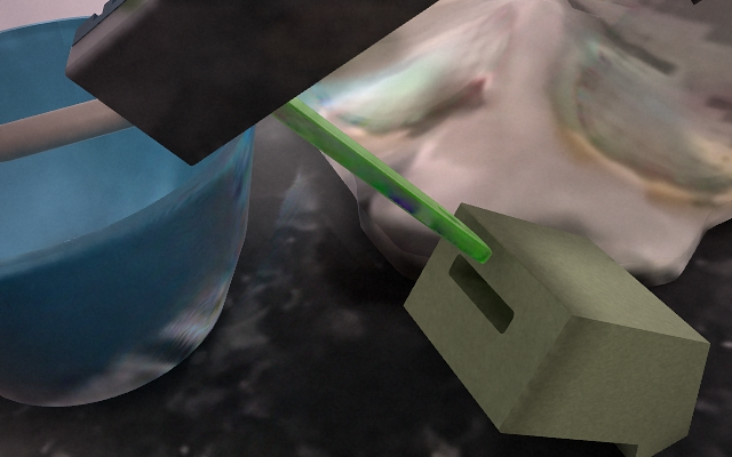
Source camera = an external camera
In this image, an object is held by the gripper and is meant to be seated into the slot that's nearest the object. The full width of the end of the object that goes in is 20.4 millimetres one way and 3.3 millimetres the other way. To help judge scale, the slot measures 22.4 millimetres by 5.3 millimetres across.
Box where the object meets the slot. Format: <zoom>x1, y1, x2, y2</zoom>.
<zoom>260, 0, 680, 420</zoom>
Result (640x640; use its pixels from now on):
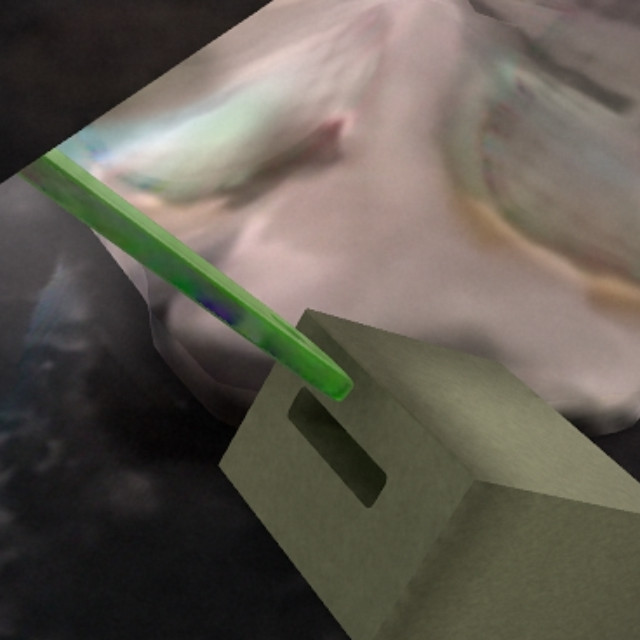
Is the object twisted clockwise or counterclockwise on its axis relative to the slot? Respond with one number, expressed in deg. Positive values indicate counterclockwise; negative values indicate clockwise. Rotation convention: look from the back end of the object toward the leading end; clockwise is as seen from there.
3
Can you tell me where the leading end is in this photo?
(333, 377)
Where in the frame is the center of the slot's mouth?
(334, 444)
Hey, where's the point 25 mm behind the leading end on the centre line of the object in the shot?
(204, 283)
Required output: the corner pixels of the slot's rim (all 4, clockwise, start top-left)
(303, 383), (389, 477), (369, 511), (285, 415)
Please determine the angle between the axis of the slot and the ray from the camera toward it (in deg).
47
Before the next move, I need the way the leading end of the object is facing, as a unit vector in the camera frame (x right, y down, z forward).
[0.70, 0.47, 0.53]
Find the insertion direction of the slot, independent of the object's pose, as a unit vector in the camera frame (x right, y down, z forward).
[0.80, 0.19, 0.57]
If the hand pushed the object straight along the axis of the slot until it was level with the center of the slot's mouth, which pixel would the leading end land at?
(348, 381)
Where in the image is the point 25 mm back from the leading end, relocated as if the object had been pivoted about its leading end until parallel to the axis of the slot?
(184, 340)
